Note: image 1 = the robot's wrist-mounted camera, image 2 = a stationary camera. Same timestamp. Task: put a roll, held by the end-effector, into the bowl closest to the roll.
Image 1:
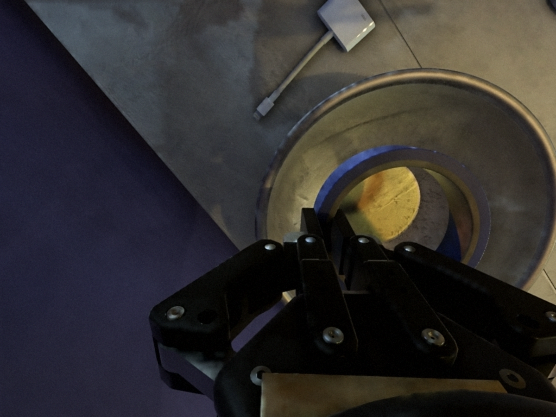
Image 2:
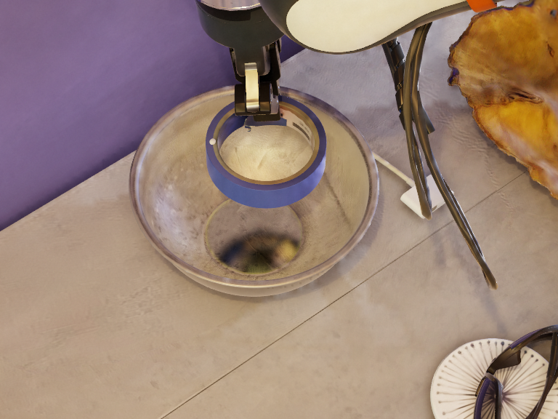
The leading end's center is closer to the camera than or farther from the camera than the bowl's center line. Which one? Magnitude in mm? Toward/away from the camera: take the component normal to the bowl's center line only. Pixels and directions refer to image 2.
14 mm farther
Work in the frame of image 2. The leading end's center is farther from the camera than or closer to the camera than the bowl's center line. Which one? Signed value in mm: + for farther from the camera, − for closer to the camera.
14
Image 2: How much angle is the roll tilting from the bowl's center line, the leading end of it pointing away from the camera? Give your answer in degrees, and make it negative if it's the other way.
0
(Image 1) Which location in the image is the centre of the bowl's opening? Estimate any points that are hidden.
[403, 231]
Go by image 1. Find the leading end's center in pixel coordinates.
[386, 221]
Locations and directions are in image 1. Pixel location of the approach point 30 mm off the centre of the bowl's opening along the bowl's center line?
[422, 249]
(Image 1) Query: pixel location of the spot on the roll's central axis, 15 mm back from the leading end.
[394, 230]
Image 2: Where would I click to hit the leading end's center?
[265, 159]
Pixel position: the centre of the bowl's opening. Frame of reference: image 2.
[254, 180]
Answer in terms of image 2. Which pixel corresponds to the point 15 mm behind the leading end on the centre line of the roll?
[266, 148]
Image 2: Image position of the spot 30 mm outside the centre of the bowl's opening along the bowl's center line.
[254, 158]
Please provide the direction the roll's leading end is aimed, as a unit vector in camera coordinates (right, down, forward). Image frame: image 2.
[-0.01, 0.56, 0.83]
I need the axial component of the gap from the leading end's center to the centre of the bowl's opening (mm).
9
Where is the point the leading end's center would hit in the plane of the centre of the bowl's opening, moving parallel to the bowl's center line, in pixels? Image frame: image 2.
[265, 166]
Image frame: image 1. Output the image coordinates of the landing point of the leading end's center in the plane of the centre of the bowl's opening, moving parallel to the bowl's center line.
[382, 217]
